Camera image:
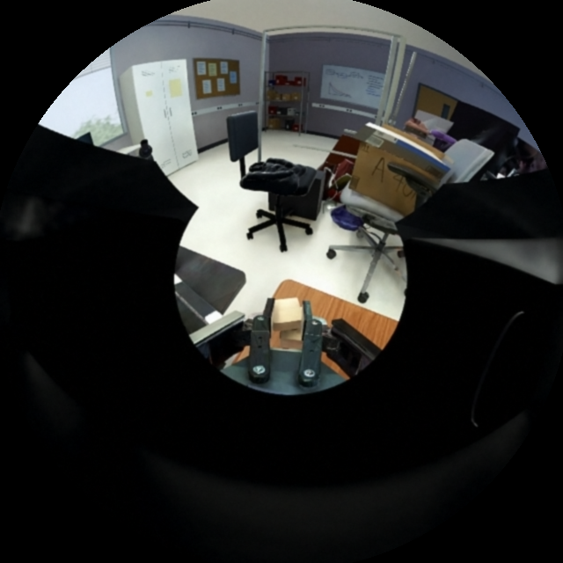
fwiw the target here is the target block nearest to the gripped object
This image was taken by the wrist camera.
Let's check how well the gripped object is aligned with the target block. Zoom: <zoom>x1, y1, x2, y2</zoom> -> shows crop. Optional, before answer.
<zoom>230, 270, 330, 370</zoom>
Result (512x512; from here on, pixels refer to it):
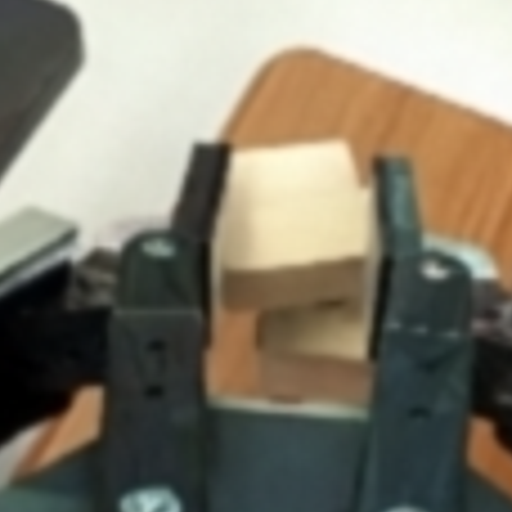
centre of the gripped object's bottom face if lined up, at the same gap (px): (335, 268)
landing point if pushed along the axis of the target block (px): (282, 268)
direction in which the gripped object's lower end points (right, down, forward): [-0.03, 0.73, 0.68]
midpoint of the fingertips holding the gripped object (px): (298, 194)
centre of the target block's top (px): (332, 288)

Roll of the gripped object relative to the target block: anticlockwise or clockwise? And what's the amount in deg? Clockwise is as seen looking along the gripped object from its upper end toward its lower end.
anticlockwise, 15°
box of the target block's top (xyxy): [254, 218, 404, 361]

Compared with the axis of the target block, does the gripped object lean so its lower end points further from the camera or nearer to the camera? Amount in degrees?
nearer, 10°

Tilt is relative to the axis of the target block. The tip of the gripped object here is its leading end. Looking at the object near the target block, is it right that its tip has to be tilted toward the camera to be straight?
No
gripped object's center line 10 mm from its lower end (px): (286, 216)

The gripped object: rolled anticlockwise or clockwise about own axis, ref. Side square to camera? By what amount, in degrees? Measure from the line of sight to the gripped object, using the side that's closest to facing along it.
anticlockwise, 15°
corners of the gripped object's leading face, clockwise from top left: (200, 200), (340, 183), (373, 296), (221, 317)

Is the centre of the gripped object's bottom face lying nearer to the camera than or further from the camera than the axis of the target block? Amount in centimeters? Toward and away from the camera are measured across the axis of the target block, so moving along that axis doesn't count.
further, 0.32 cm
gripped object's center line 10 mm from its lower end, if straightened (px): (286, 223)

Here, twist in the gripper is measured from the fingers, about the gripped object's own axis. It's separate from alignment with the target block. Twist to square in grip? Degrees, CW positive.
+15°

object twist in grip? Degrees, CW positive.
-15°
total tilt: 10°
